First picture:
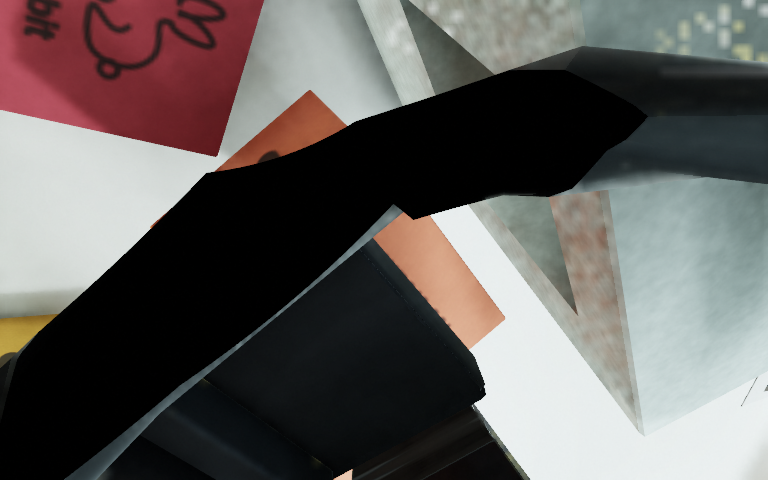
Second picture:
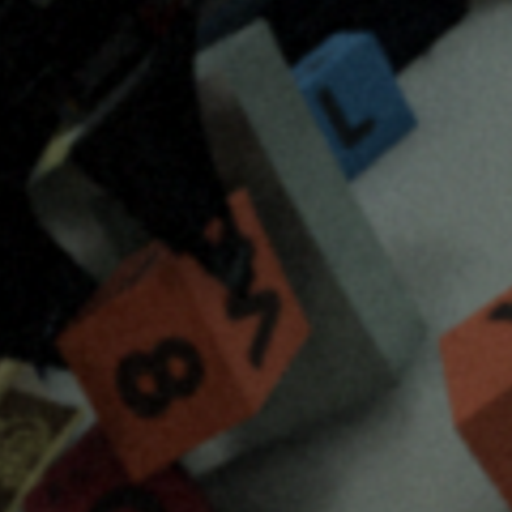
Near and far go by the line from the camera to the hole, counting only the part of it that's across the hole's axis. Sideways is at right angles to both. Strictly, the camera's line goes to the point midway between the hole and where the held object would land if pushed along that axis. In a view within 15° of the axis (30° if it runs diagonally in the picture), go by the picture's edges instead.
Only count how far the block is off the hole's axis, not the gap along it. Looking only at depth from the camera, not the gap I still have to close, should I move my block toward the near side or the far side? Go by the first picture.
Toward the near side.
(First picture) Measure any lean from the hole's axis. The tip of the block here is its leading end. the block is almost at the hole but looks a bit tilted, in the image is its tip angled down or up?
its tip is angled up.
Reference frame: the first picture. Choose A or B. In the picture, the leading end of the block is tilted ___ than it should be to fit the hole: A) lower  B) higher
B
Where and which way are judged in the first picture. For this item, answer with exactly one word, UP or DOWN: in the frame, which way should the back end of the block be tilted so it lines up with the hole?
UP
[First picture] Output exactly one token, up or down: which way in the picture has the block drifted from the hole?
down
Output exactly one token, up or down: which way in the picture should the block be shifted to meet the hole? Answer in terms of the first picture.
up
